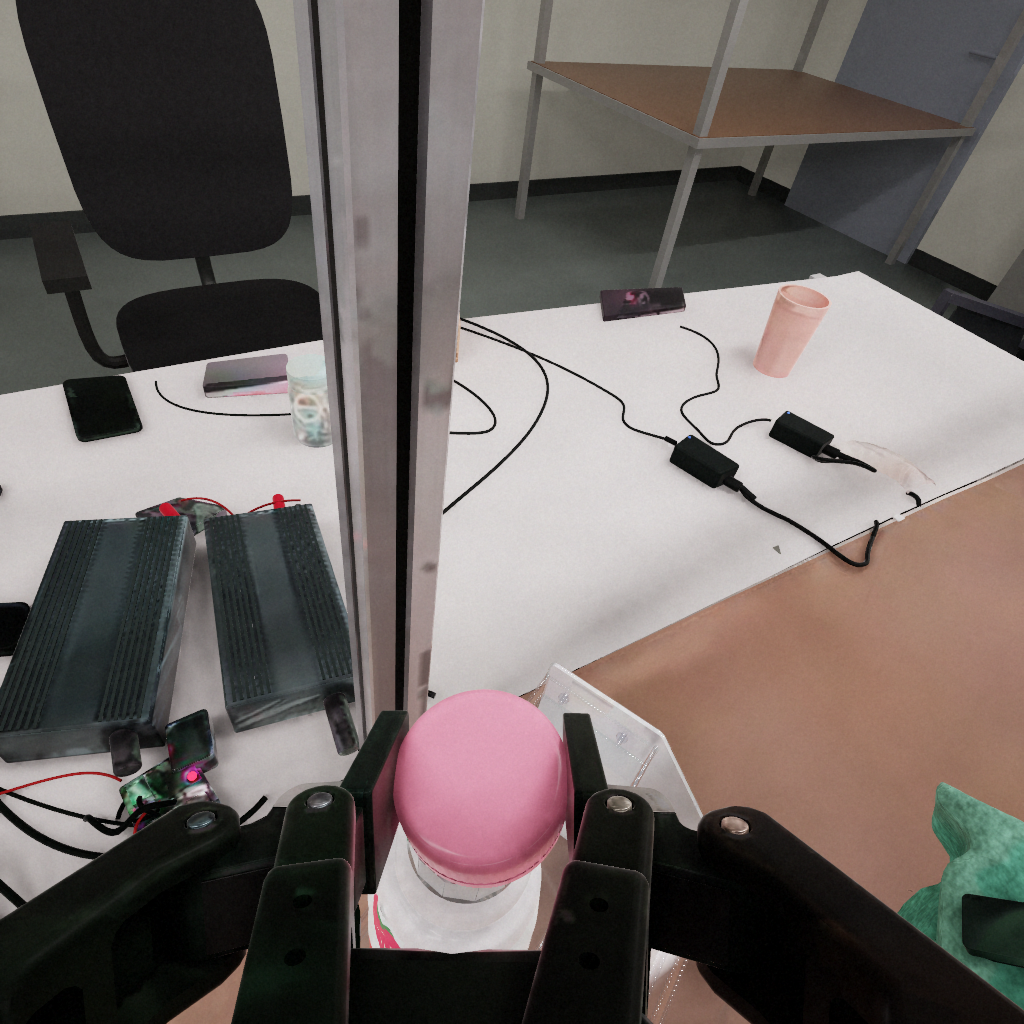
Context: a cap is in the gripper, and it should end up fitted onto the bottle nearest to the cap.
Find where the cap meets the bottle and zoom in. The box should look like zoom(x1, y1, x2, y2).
zoom(300, 620, 640, 960)
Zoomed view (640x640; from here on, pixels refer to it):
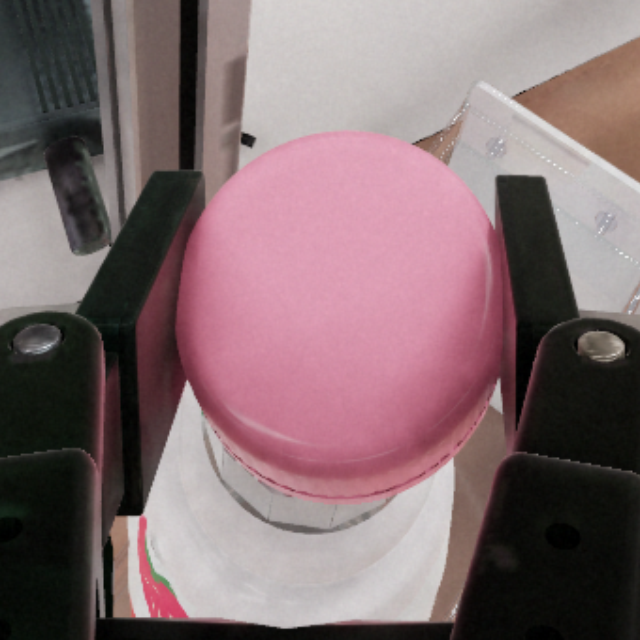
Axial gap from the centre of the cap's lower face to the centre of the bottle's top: 0.0292 m
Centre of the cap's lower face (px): (347, 324)
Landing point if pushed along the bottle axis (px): (328, 403)

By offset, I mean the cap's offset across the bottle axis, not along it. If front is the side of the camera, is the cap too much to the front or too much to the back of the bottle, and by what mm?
Too much to the front, 4.0 mm.
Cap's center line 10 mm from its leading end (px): (343, 299)

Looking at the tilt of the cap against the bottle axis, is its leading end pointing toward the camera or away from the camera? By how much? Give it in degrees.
Away, 7 degrees

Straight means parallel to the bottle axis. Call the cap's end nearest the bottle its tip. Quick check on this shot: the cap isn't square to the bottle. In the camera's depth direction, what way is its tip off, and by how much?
Away from the camera, 7°
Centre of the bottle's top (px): (322, 372)

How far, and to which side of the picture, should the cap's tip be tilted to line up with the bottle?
7° to the left

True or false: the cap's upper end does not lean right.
true
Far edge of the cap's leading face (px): (378, 174)

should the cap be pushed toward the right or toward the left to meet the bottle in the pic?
toward the left

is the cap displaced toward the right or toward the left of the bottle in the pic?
toward the right
